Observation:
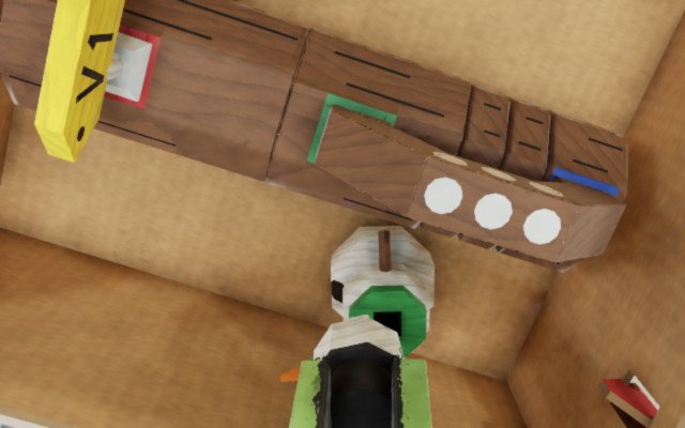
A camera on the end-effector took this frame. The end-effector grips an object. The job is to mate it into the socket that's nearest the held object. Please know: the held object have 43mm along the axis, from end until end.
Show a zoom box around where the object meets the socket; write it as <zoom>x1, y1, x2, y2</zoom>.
<zoom>310, 240, 440, 370</zoom>
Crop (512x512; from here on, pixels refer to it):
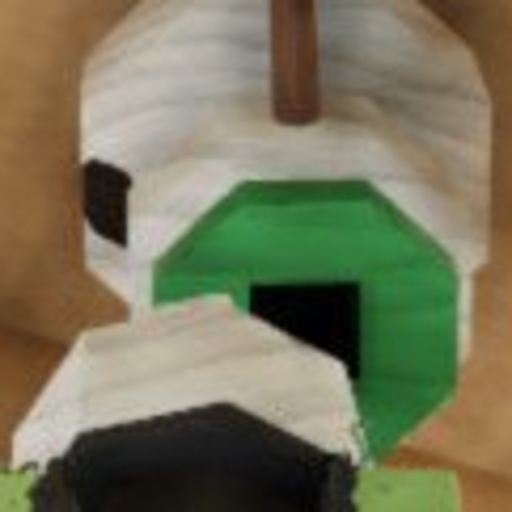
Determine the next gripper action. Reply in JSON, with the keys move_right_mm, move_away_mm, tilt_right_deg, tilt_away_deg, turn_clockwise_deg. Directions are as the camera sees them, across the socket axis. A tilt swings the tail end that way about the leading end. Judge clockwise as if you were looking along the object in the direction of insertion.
{"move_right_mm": 9.0, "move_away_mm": 6.4, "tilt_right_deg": 1, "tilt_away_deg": -4, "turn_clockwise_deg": 13}
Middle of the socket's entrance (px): (306, 339)
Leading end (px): (192, 328)
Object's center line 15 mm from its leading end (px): (194, 439)
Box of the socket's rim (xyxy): [242, 281, 369, 396]
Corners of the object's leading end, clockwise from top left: (139, 301), (223, 283), (244, 354), (161, 372)
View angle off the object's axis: 32°
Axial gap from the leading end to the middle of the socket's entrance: 8.5 mm
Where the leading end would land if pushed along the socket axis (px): (190, 279)
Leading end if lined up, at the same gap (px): (313, 390)
